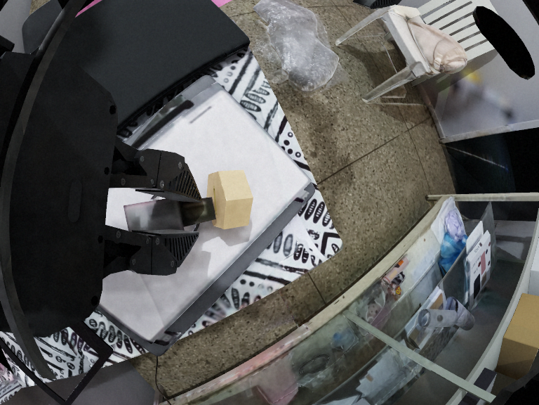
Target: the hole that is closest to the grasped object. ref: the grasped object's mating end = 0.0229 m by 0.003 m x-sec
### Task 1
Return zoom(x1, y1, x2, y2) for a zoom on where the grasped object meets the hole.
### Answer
zoom(110, 130, 250, 270)
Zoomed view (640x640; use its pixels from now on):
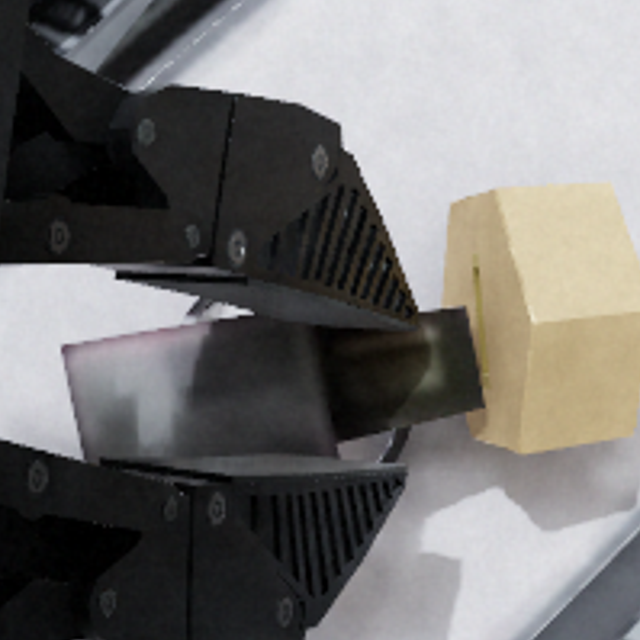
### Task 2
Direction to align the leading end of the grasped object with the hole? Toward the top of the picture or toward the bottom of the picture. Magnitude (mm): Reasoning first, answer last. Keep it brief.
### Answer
Leading end at (476, 356), hole at (480, 321)
Gap along the axis ≈ 2.6 mm
Pushed straight in, it lands at (487, 354)
Its miss has a component of 34.0 px toward the bottom of the picture
Scale that way ≈ 4.62 px/mm
Offset = 34.0 / 4.62 = 7.4 mm
Answer: up, 7.4 mm
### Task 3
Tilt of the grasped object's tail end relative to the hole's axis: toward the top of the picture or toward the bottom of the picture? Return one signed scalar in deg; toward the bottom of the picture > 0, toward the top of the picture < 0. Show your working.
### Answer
Leading end at (476, 356)
50 mm back along its center line: (253, 400)
If it were straight, that would be at (246, 385)
The difference has a component of 15.2 px toward the bottom of the picture
At about 5.06 px/mm, that's 15.2 / 5.06 = 3.0 mm
Its tail end leans asin(3.0 / 50) = 3° that way, so its leading end points toward the top of the picture
Answer: 3
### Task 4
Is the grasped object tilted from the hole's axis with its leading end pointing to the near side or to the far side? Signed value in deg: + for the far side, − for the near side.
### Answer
7
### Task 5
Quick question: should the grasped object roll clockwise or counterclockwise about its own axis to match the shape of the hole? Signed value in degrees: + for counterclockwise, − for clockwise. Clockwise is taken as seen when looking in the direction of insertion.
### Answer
2
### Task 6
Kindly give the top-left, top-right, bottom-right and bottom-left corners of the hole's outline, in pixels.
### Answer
(473, 267), (478, 267), (488, 375), (483, 375)
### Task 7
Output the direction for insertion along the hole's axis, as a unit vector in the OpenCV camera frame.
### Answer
[0.85, -0.11, 0.52]
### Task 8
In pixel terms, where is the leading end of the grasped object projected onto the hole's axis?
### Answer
(469, 322)
